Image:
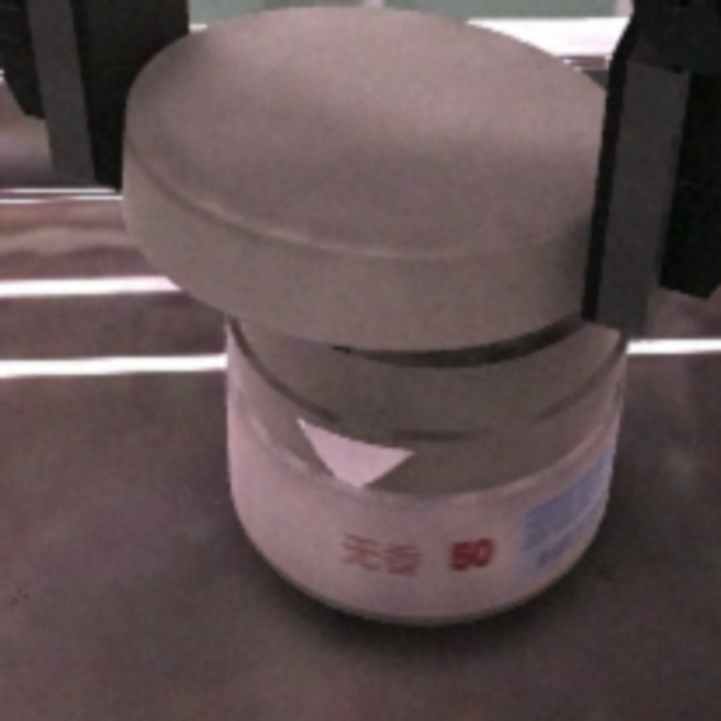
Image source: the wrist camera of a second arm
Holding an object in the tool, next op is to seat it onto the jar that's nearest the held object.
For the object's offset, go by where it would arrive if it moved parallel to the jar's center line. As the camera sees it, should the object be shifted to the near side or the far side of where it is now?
the far side
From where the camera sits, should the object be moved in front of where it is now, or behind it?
behind
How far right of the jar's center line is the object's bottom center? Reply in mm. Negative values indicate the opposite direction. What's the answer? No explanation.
-6.8
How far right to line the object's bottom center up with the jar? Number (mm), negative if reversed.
6.8
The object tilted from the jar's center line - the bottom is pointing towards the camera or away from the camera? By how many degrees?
12 degrees towards
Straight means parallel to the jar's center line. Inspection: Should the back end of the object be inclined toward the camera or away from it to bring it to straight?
The back end should be inclined 12° toward the camera.
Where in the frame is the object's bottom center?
[371, 214]
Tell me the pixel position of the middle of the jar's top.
[433, 222]
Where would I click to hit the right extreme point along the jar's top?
[638, 230]
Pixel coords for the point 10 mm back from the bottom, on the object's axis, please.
[380, 129]
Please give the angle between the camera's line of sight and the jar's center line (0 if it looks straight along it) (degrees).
48
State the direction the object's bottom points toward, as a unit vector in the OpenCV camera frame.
[-0.08, 0.76, 0.64]
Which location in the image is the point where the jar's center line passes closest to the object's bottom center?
[437, 147]
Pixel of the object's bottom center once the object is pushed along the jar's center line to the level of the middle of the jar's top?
[369, 289]
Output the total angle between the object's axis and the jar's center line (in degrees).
13
